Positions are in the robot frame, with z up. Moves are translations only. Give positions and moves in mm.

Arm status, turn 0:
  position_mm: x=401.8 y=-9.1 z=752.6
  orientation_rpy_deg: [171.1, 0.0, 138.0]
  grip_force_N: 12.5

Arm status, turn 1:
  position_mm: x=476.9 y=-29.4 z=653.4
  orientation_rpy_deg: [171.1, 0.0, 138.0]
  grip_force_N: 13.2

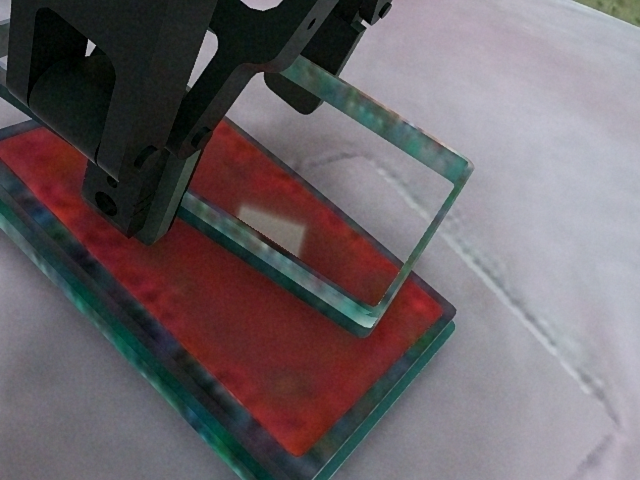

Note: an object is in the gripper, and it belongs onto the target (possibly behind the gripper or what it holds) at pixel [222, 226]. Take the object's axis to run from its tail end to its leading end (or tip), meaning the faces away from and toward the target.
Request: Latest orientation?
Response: [171.1, 0.0, 138.0]

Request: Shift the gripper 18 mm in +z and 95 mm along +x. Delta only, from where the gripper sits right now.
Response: x=95.0 y=0.0 z=18.0

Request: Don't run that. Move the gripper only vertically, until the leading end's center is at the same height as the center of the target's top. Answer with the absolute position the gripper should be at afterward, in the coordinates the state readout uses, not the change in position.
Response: x=476.9 y=-29.4 z=644.6

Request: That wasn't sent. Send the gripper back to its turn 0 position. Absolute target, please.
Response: x=401.8 y=-9.1 z=752.6
